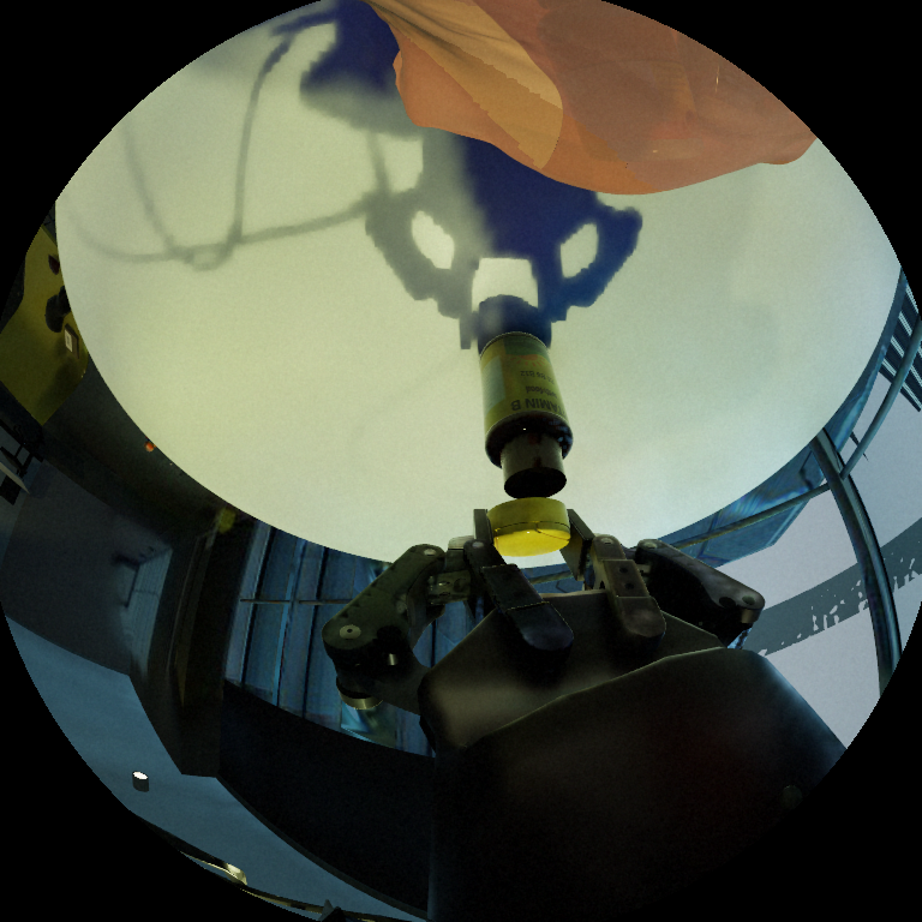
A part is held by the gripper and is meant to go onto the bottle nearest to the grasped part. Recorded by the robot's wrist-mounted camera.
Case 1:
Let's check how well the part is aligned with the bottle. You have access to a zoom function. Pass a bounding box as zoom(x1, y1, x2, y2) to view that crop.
zoom(420, 420, 570, 570)
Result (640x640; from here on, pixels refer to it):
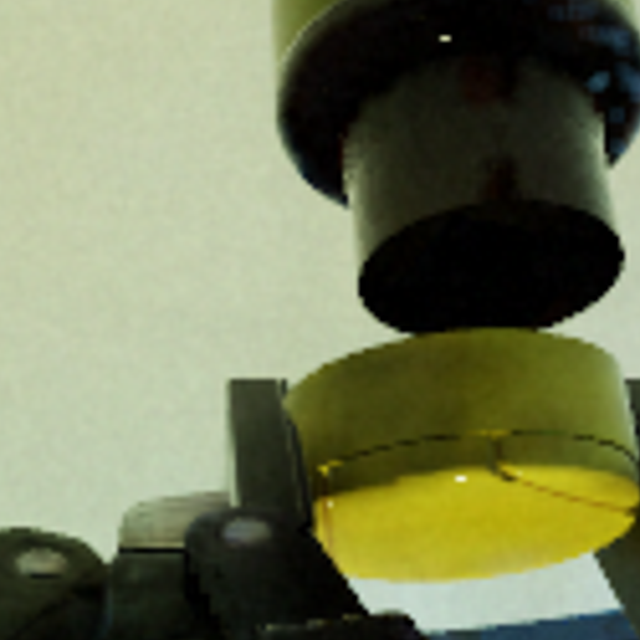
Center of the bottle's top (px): (491, 277)
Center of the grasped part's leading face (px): (453, 400)
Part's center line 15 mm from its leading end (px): (465, 525)
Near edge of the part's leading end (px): (442, 332)
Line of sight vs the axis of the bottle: 59°
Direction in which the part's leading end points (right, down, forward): [-0.01, -0.86, 0.51]
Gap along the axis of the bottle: 0.0147 m
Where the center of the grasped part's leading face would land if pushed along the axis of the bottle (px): (441, 290)
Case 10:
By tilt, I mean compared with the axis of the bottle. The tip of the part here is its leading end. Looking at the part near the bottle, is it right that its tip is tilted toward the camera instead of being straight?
Yes
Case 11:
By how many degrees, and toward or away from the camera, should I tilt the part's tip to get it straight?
5 degrees, away from the camera.
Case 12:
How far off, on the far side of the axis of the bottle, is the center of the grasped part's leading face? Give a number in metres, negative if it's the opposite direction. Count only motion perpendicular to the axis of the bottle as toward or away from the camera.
0.0015
